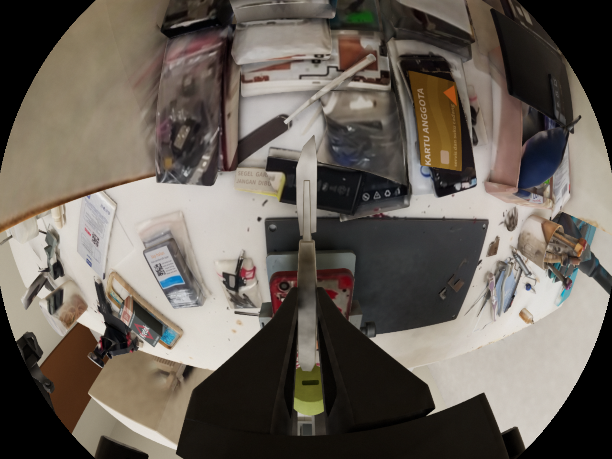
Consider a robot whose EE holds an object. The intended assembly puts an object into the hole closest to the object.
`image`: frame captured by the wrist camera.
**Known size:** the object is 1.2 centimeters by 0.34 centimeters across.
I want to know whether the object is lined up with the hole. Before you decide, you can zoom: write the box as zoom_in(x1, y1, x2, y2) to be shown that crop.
zoom_in(270, 310, 370, 410)
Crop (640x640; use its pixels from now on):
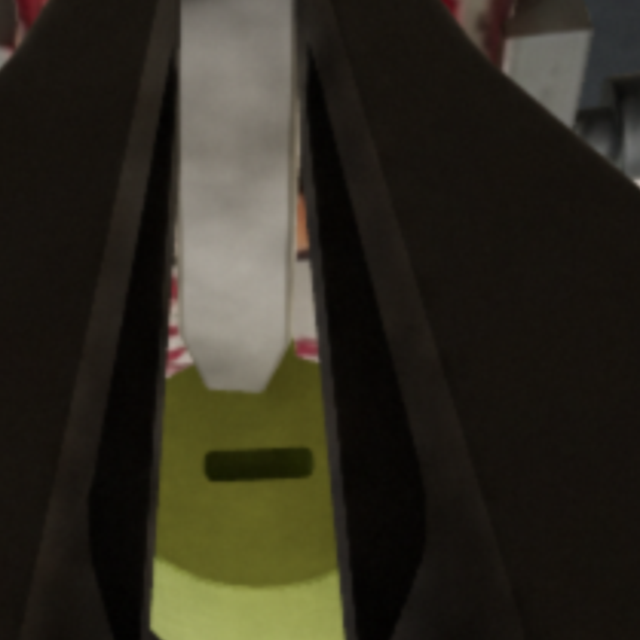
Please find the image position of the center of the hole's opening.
[258, 464]
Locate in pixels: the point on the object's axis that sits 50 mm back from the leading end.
[234, 78]
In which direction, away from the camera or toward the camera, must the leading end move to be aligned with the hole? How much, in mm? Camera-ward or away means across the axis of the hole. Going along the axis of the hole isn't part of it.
toward, 0.1 mm
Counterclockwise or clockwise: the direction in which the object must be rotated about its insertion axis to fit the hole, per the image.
counterclockwise
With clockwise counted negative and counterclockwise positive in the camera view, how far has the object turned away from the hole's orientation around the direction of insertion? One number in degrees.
-7°
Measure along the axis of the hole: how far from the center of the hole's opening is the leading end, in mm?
19.9 mm
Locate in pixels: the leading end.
[235, 382]
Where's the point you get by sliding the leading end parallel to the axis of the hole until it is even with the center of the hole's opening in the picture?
[237, 463]
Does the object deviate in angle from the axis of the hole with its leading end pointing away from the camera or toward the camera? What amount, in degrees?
toward, 1°
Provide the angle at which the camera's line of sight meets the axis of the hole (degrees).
29°
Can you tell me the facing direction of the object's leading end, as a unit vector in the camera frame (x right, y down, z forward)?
[0.00, 0.94, 0.33]
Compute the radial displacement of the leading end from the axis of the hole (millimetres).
2.6 mm
